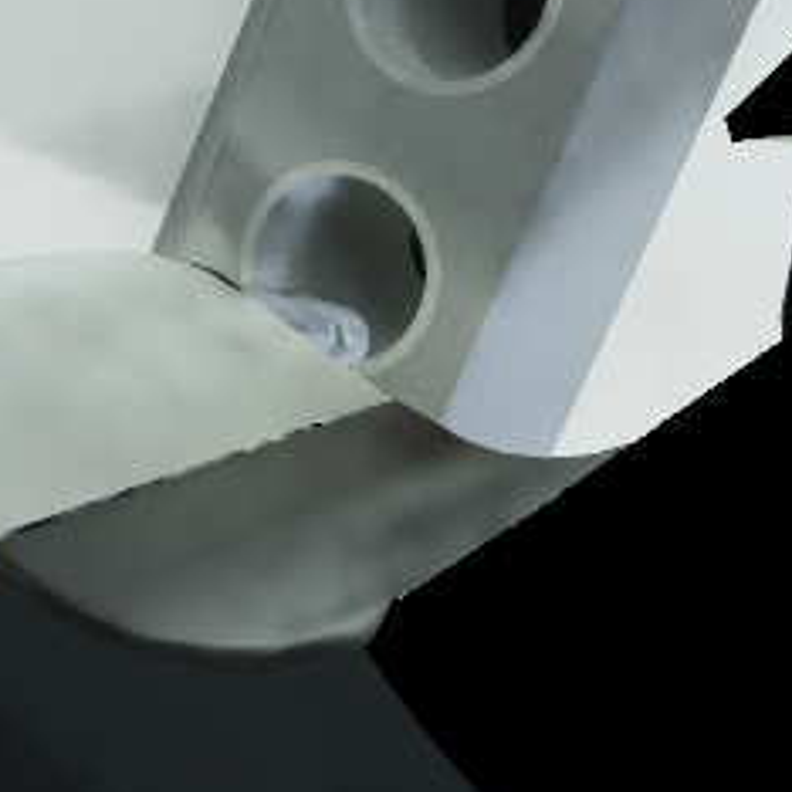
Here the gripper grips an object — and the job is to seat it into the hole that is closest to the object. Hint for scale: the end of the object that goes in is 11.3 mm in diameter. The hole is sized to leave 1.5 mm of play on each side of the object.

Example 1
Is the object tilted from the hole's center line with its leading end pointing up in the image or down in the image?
down

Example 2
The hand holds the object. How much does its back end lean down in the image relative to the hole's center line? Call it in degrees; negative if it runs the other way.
-4.9

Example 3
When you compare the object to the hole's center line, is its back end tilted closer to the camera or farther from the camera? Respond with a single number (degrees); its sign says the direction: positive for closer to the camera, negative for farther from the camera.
-4.5

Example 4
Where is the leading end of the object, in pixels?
(344, 336)

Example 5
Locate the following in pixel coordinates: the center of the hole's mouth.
(336, 269)

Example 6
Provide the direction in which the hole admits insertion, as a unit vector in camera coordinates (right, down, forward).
[0.51, -0.06, 0.86]

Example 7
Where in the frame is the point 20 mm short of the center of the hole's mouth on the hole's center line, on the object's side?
(205, 294)

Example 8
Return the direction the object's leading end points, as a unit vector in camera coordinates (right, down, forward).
[0.59, 0.00, 0.81]

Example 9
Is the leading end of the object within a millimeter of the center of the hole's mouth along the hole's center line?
yes

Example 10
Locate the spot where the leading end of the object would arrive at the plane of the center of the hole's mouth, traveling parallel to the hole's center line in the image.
(348, 334)
